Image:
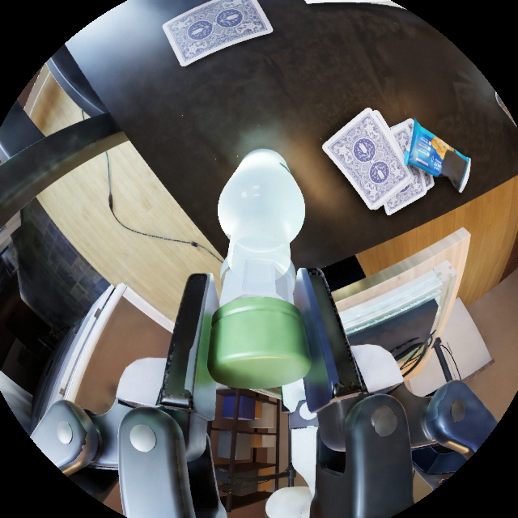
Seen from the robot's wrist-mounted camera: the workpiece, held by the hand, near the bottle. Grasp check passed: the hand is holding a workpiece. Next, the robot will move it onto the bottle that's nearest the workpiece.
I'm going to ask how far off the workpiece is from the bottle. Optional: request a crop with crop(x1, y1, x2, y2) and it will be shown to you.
crop(160, 230, 320, 390)
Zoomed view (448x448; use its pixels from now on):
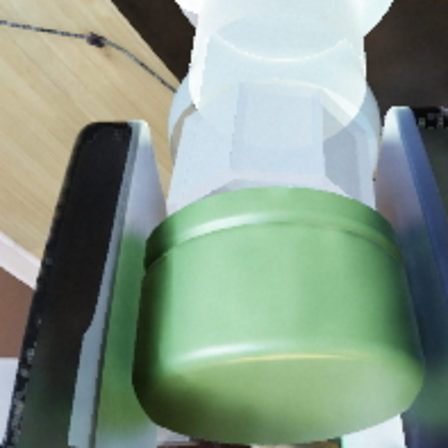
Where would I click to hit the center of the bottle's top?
(269, 237)
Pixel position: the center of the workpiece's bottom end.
(272, 269)
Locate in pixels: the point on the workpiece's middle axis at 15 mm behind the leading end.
(279, 401)
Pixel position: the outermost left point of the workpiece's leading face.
(142, 268)
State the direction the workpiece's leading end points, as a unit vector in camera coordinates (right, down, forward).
[-0.05, -0.61, 0.79]
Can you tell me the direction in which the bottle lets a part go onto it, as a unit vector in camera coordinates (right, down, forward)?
[0.03, -0.63, 0.77]
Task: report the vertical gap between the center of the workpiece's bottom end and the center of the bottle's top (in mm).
1.9 mm
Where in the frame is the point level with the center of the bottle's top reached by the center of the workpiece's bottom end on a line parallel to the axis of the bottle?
(272, 254)
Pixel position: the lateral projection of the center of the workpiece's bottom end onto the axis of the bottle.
(268, 252)
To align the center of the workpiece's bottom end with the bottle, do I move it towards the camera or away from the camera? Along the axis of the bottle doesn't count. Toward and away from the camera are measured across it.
towards
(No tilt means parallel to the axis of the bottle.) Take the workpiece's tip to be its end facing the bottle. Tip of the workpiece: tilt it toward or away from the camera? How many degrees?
Toward, 2°
